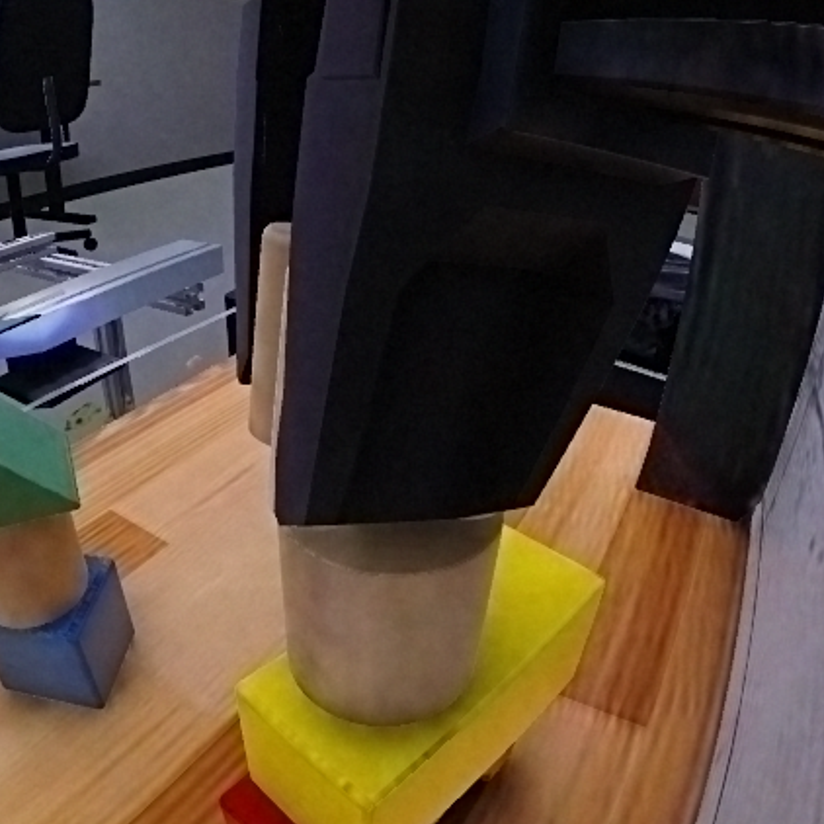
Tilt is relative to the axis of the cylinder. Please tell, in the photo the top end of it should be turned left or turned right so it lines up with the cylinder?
left
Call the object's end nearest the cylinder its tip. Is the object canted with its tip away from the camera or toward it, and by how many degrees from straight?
Tip toward the camera, 3°
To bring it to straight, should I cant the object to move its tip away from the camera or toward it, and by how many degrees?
Tip away from the camera, 3°
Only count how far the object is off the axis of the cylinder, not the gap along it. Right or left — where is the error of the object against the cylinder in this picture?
Left
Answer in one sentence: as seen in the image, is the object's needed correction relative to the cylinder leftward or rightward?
Its needed correction is rightward.
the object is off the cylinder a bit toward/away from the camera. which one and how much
toward, 1.1 mm
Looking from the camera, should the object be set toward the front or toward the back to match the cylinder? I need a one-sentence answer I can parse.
It should be set toward the back.
